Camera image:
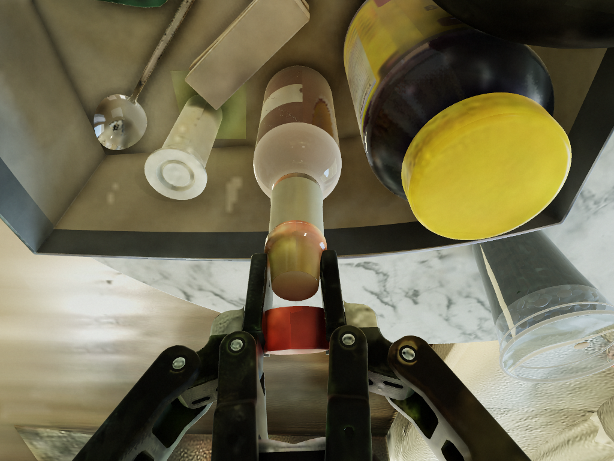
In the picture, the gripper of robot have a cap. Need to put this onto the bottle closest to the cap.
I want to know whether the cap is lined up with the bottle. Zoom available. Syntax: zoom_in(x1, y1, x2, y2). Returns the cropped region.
zoom_in(220, 230, 370, 380)
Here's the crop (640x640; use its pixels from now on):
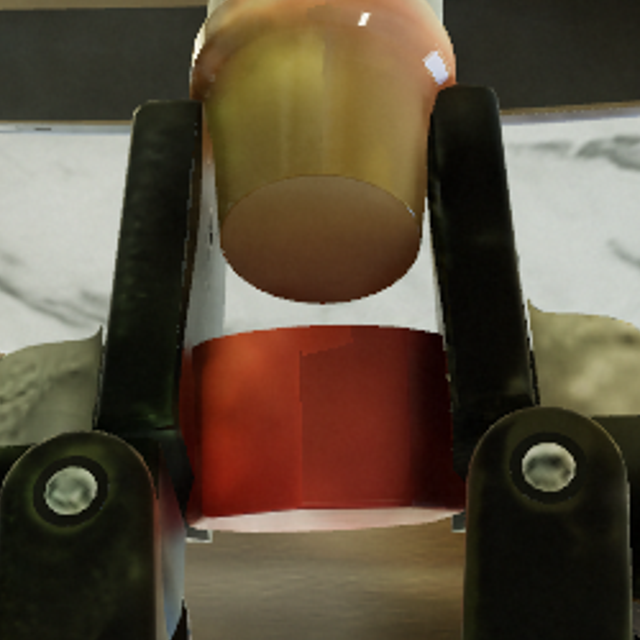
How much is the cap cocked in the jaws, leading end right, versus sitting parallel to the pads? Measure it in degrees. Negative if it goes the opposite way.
0
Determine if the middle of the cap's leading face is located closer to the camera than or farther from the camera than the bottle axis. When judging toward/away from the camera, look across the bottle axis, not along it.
farther
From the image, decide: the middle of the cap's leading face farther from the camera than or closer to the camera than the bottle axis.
farther
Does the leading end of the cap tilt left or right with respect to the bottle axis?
left
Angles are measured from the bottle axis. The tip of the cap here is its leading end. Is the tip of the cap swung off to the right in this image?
No.
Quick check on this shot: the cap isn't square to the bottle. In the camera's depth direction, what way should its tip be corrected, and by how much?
Away from the camera, 27°
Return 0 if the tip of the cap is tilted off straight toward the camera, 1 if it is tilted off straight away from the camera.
0
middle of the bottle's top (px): [320, 242]
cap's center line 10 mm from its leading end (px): [323, 464]
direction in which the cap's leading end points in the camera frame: [-0.04, -0.93, 0.37]
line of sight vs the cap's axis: 80°
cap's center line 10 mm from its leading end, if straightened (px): [318, 446]
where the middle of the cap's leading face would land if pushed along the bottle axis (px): [321, 289]
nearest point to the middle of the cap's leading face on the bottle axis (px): [319, 301]
